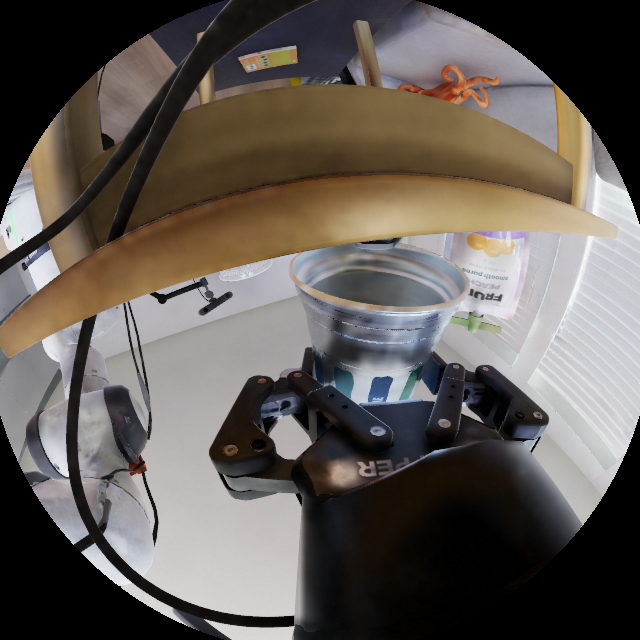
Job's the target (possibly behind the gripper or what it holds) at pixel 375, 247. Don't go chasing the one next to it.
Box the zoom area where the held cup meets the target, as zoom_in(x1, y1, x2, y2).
zoom_in(220, 150, 490, 420)
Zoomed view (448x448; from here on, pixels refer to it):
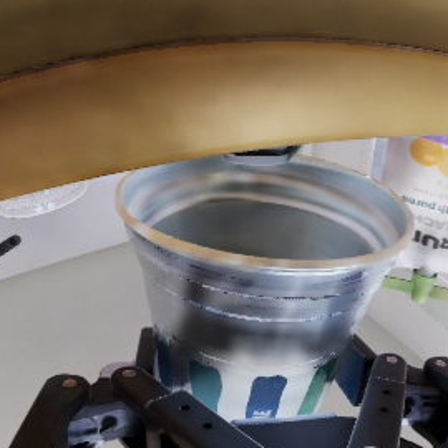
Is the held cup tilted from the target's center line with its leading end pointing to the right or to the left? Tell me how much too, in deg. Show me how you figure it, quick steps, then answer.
Leading end at (266,184)
50 mm back along its center line: (252,309)
If it were straight, that would be at (264,307)
The difference has a component of 11.3 px to the left
At about 2.58 px/mm, that's 11.3 / 2.58 = 4.4 mm
Its tail end leans asin(4.4 / 50) = 5° that way, so its leading end points to the right
=> 5 deg right
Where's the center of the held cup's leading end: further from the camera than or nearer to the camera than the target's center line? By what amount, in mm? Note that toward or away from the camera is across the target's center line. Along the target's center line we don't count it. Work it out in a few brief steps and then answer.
Leading end at (266,184), target at (257,161)
Gap along the axis ≈ 7.2 mm
Pushed straight on, it lands at (266,163)
Its miss has a component of 1.9 px nearer to the camera
Scale that way ≈ 0.99 px/mm
Offset = 1.9 / 0.99 = 1.9 mm
=> 1.9 mm nearer
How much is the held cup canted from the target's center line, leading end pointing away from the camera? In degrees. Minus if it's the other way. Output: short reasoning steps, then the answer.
Leading end at (266,184)
50 mm back along its center line: (252,309)
If it were straight, that would be at (264,307)
The difference has a component of 3.4 px nearer to the camera
At about 1.67 px/mm, that's 3.4 / 1.67 = 2.0 mm
Its tail end leans asin(2.0 / 50) = 2° that way, so its leading end points further from the camera
=> 2
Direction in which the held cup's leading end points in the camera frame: [-0.03, -0.83, -0.56]
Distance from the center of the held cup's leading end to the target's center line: 3.3 mm
